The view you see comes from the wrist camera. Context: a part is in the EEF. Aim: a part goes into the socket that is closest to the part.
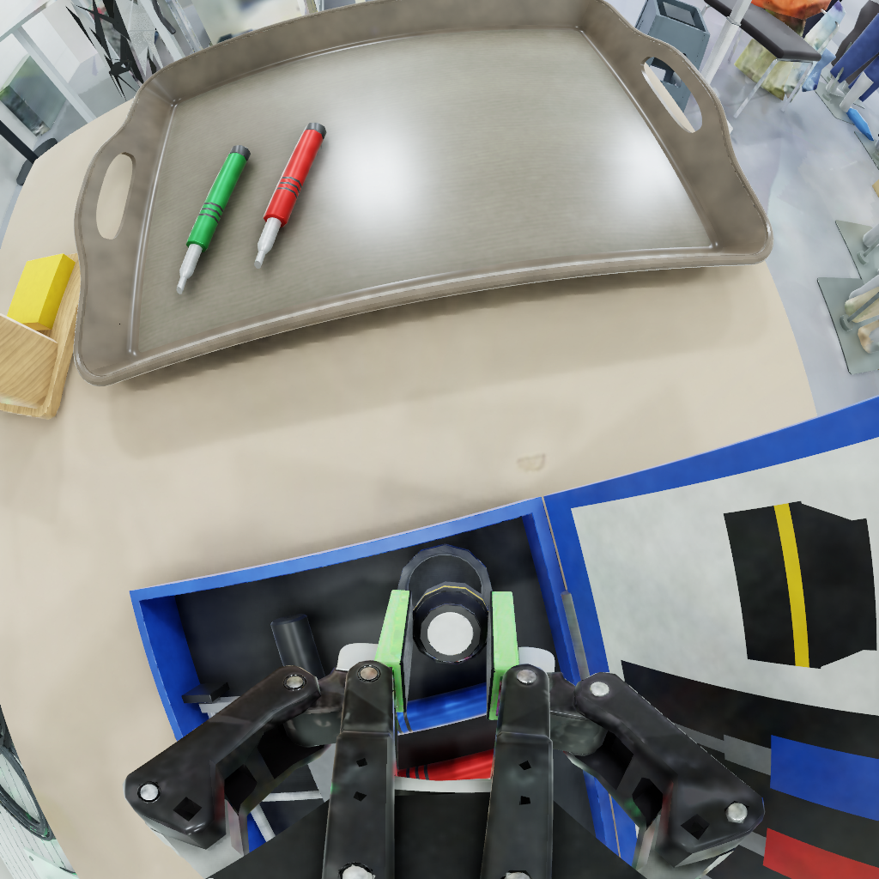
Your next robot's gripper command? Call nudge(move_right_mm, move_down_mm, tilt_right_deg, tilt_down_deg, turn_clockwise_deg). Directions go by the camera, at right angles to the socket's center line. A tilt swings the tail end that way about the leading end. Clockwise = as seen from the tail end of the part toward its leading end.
nudge(-3.0, -7.7, 1, 1, 0)

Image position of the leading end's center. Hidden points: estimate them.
[451, 617]

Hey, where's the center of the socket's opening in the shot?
[444, 592]

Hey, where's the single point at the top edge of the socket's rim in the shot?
[444, 553]

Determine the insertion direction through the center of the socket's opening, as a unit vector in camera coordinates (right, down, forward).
[0.03, 0.16, 0.99]

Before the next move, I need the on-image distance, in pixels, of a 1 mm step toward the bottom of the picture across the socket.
2.4

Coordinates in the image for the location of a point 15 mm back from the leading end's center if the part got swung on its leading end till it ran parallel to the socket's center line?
[451, 627]

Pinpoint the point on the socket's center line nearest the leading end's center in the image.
[443, 597]

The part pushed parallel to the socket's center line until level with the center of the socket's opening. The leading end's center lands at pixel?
[452, 610]

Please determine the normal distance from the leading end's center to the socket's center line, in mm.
8.3
